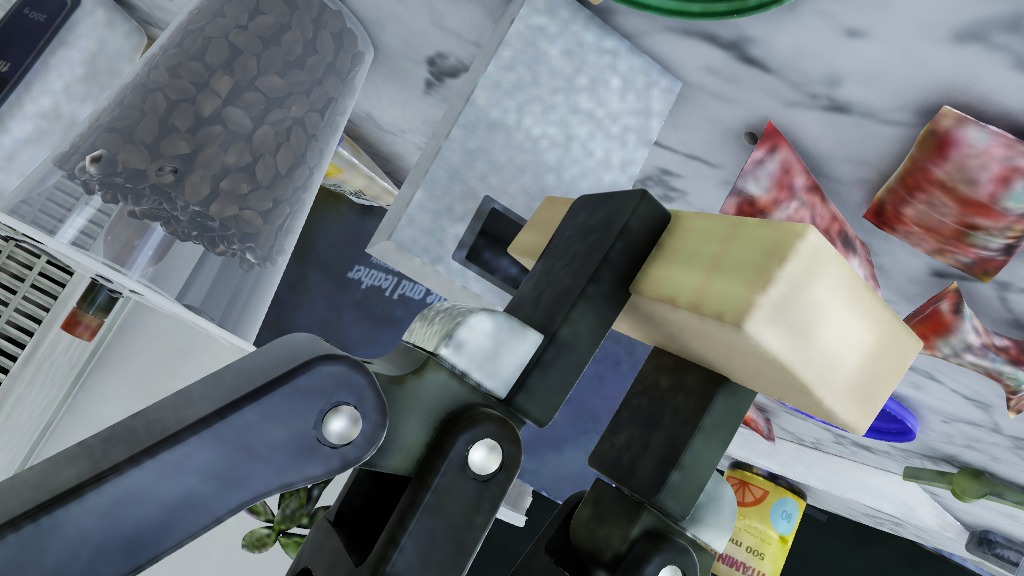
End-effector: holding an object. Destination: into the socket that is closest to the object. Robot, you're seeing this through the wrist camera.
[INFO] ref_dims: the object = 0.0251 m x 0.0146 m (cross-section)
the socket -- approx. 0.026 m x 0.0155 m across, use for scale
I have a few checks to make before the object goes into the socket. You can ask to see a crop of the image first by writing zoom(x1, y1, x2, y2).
zoom(450, 0, 970, 520)
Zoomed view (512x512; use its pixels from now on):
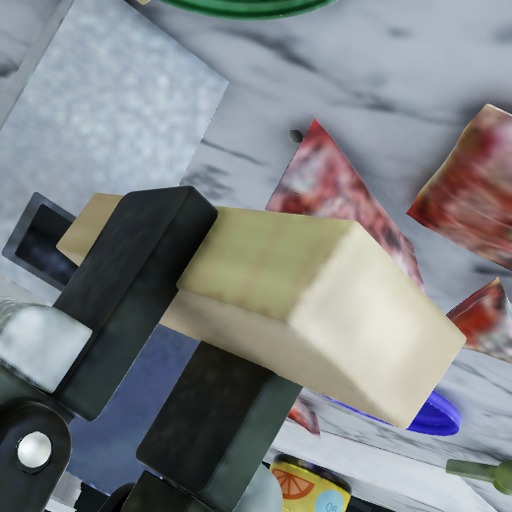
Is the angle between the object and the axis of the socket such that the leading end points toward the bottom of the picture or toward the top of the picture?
Up
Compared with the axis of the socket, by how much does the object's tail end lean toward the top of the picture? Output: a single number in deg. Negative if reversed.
-11
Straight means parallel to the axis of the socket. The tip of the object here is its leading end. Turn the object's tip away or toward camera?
toward
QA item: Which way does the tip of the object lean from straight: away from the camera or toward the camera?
The tip leans 3° away from the camera.
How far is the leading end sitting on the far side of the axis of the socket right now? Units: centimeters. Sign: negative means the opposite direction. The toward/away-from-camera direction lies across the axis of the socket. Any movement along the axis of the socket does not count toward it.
-0.4
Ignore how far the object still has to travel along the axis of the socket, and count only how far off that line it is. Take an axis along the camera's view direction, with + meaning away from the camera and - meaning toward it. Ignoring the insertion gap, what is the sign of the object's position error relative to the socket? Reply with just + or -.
-
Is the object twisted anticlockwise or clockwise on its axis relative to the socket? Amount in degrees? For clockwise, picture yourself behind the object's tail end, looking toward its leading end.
Clockwise, 6°
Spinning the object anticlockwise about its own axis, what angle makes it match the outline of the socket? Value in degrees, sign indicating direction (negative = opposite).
6
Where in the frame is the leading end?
(116, 254)
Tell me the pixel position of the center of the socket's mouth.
(69, 254)
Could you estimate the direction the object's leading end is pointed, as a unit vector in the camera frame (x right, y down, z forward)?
[-0.35, -0.16, 0.92]
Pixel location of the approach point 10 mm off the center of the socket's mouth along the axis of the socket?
(84, 251)
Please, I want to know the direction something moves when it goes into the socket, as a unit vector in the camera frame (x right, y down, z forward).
[-0.37, 0.04, 0.93]
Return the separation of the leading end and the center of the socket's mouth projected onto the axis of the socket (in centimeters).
3.4 cm
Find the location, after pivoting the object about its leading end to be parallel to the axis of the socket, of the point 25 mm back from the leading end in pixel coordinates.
(176, 243)
